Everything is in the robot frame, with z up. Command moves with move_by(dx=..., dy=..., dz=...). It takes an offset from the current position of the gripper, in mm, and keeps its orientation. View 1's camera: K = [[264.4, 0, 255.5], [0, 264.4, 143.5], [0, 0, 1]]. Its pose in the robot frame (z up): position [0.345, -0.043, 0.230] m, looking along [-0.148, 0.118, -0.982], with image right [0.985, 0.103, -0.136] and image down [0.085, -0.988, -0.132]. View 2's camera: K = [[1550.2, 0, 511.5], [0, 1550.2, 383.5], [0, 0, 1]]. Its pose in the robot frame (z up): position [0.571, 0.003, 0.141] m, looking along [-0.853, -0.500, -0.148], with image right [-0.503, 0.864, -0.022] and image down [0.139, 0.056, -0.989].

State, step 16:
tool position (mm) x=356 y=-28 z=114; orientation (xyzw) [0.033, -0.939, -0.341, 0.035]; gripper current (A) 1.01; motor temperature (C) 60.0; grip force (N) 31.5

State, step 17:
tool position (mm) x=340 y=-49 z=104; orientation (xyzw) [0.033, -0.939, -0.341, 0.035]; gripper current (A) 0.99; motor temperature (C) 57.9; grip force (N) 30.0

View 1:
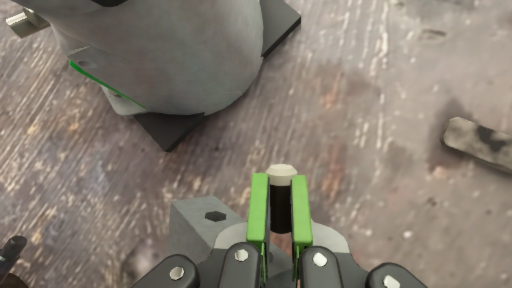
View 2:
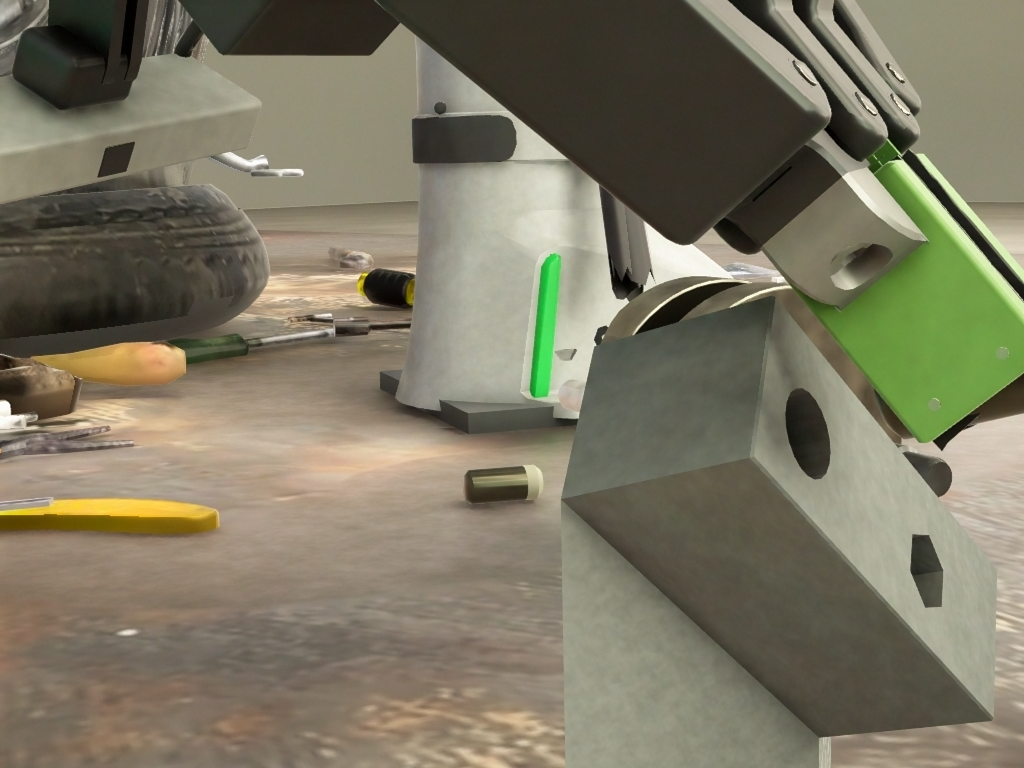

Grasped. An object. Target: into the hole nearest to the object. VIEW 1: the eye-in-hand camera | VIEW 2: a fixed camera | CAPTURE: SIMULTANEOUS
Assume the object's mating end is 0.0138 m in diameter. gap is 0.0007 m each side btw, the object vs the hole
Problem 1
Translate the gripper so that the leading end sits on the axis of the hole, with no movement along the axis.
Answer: move_by(dx=-9, dy=2, dz=-3)
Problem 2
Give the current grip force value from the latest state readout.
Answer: 30.0 N
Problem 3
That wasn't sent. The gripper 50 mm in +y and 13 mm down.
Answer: move_by(dx=0, dy=50, dz=-13)
